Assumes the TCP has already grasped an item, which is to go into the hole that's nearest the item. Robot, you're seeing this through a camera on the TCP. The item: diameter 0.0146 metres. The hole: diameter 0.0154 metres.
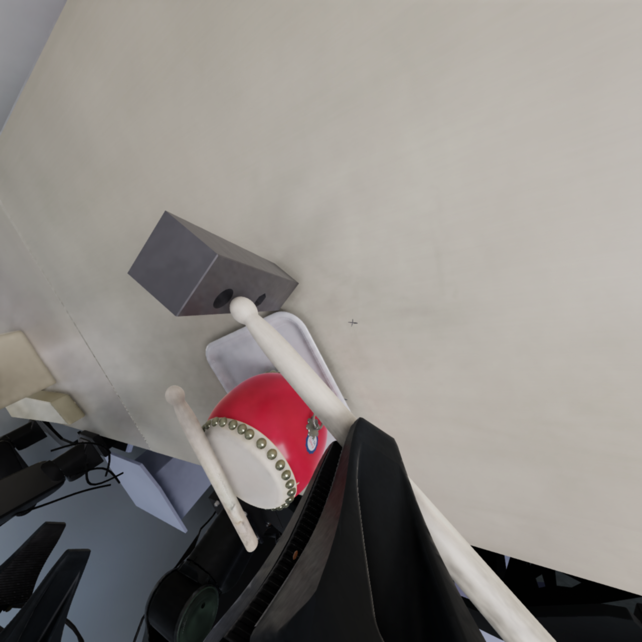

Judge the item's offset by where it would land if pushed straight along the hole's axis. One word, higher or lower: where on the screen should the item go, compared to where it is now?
lower
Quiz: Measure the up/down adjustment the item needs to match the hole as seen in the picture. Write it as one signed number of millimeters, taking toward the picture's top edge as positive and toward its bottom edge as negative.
-3.8 mm
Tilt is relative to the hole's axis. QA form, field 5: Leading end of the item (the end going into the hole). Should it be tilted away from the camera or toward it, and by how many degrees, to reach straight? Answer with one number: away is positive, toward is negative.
-11°
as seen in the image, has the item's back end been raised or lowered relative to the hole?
it's been lowered.
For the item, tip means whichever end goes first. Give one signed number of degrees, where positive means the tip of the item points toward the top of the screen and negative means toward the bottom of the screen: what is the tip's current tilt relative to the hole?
7
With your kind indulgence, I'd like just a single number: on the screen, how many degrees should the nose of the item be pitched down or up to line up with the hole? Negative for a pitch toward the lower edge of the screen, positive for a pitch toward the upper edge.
-7°
